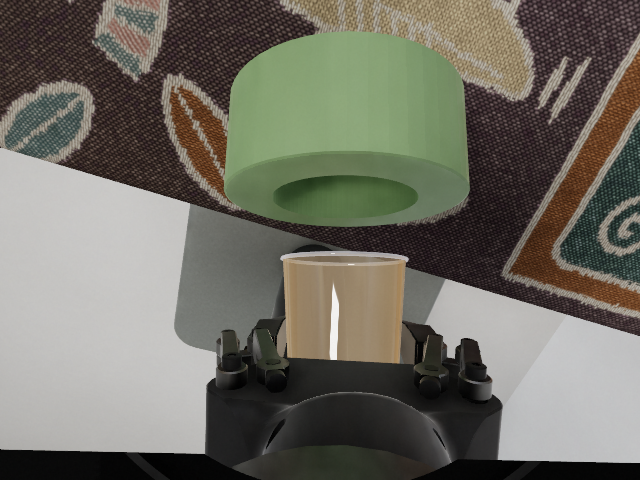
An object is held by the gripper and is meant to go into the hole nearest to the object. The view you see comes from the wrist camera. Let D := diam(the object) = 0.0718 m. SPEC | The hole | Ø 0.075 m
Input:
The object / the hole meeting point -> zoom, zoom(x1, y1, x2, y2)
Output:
zoom(170, 110, 490, 430)
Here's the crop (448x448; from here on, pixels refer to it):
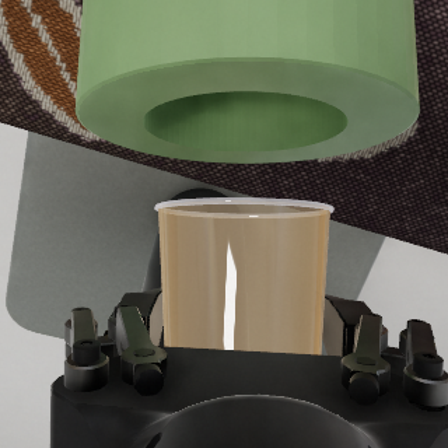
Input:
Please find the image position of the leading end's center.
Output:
(243,206)
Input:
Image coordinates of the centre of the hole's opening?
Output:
(244,127)
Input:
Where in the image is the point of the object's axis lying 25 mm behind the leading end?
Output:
(242,269)
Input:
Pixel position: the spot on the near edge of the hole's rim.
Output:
(244,91)
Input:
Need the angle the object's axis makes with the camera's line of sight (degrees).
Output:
85
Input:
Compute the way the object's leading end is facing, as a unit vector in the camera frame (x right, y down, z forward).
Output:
[0.02, -0.99, 0.14]
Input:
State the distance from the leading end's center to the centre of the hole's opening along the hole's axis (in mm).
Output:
26
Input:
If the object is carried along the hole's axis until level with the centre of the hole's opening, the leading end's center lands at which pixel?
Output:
(243,143)
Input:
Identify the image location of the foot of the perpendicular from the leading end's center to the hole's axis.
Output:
(243,197)
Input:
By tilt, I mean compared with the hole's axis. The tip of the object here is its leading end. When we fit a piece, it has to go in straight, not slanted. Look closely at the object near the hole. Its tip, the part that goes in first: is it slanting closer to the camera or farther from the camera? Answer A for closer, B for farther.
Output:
A
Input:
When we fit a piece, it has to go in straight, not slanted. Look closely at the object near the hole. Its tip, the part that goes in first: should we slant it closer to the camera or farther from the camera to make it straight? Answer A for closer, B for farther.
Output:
B
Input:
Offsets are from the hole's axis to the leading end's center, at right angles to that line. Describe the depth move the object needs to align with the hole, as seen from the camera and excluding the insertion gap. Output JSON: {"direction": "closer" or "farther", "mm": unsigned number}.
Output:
{"direction": "closer", "mm": 24}
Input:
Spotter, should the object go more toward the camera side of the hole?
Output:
Yes
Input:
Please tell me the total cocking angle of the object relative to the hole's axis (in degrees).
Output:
3
